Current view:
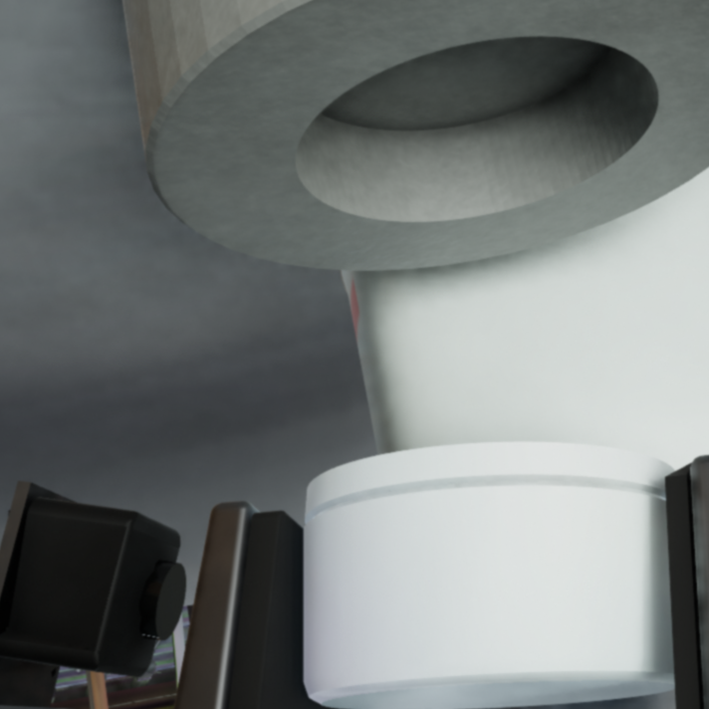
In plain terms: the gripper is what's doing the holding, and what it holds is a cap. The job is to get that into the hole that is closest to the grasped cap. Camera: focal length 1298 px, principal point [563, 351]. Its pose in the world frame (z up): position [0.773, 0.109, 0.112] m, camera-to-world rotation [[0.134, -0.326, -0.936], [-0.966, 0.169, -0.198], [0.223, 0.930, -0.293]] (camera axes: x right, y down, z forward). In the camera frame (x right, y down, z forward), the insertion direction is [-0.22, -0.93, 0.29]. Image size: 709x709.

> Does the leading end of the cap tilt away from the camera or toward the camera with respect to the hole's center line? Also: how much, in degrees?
Away, 1°

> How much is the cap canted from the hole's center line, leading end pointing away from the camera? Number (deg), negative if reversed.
+1

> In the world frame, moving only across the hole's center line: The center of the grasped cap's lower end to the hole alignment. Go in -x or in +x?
+x

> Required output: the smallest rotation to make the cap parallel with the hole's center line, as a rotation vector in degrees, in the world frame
[10, 0, 0]

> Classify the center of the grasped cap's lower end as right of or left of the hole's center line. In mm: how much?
Left, 6.5 mm

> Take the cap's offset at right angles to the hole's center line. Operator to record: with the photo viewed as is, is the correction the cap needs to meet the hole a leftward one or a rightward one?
Rightward

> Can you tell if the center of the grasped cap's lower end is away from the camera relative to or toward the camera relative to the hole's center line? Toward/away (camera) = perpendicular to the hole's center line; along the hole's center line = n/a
Away

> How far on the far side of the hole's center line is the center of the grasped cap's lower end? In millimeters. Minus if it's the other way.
+4.9

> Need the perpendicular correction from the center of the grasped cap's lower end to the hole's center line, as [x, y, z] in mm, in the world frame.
[5.8, -5.7, 0.0]

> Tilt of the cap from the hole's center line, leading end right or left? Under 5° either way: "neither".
Right

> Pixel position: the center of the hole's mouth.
[480, 140]

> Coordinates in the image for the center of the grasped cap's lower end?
[493, 488]

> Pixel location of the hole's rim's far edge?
[492, 213]

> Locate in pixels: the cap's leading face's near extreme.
[479, 442]

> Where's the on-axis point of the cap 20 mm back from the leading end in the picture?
[500, 691]

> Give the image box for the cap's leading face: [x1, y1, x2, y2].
[306, 441, 677, 525]

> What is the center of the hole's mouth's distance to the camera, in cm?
14.0 cm

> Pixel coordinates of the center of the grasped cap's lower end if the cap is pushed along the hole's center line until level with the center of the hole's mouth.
[425, 172]

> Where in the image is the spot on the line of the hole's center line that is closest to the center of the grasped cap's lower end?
[555, 464]
